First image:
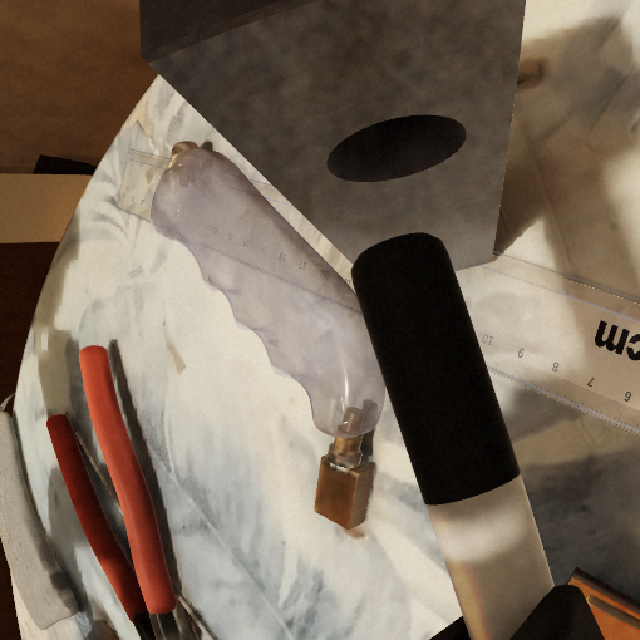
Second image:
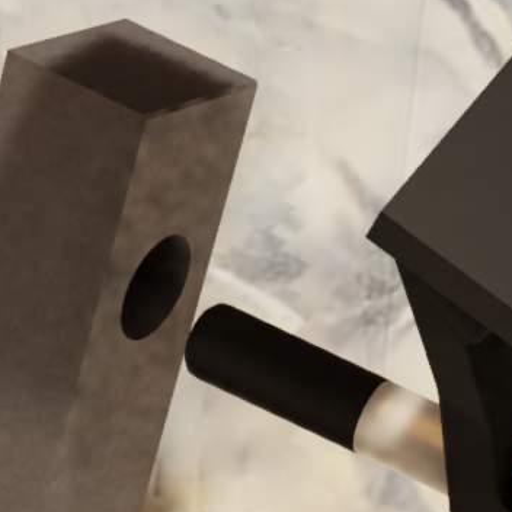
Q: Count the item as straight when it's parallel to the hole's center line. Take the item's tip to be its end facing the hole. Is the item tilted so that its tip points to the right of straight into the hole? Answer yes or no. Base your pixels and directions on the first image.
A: no
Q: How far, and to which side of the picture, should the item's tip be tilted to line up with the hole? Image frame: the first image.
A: 5° to the right
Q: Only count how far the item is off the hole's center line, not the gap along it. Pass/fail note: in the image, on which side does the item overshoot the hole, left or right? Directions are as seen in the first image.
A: Left
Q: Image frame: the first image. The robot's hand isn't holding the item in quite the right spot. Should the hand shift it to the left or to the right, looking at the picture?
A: It should shift it to the right.
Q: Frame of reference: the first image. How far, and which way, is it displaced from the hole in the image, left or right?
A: 3 mm left
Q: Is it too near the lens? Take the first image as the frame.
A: No
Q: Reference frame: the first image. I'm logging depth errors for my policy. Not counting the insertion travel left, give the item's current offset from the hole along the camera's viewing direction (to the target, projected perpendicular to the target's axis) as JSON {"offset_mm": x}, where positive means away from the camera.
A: {"offset_mm": 2}
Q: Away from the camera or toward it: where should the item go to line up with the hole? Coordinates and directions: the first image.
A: Toward it
